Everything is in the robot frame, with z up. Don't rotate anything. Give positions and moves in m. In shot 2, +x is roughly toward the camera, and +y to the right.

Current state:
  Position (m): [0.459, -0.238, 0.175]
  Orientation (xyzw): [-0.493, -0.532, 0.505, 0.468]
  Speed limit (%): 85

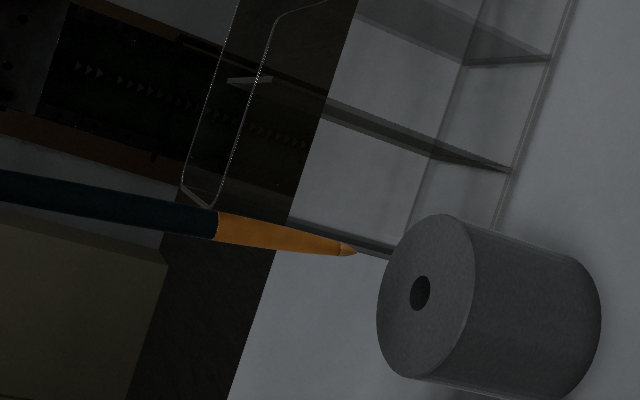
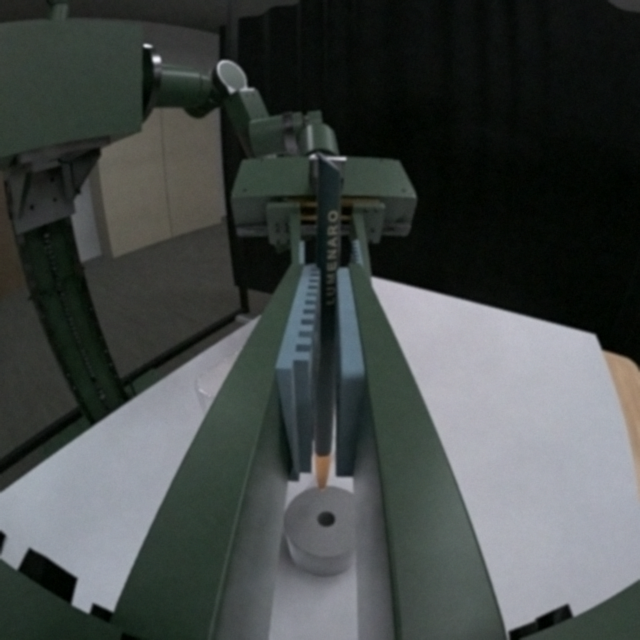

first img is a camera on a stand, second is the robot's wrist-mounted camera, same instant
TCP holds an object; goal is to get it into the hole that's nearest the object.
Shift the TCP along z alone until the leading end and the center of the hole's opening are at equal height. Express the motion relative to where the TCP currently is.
[0.000, 0.000, -0.019]

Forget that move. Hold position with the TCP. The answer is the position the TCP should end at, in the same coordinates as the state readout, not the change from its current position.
[0.459, -0.238, 0.175]

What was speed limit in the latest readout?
85%
